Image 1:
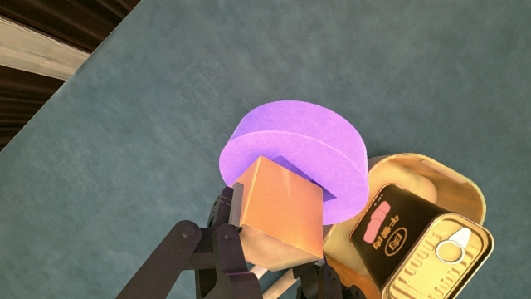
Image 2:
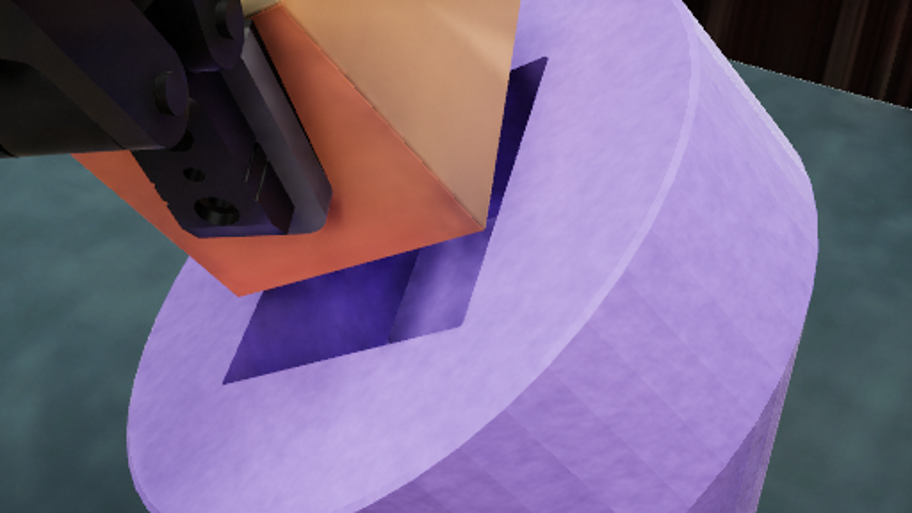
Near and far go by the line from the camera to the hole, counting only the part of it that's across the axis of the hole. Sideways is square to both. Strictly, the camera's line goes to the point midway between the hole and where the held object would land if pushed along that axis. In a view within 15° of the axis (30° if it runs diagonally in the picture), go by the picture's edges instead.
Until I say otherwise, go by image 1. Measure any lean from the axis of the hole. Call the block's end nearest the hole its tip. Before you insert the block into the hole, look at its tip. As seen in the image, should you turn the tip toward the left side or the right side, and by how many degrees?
The right side, 8 degrees
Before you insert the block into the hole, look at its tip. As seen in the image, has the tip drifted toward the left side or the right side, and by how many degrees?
The left side, 8 degrees
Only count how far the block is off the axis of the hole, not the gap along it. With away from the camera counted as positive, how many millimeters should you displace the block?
7.0 mm
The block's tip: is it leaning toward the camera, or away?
away
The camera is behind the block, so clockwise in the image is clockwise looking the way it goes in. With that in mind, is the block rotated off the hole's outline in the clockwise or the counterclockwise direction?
It's rotated off in the counterclockwise direction.
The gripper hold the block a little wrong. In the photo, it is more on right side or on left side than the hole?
Left side
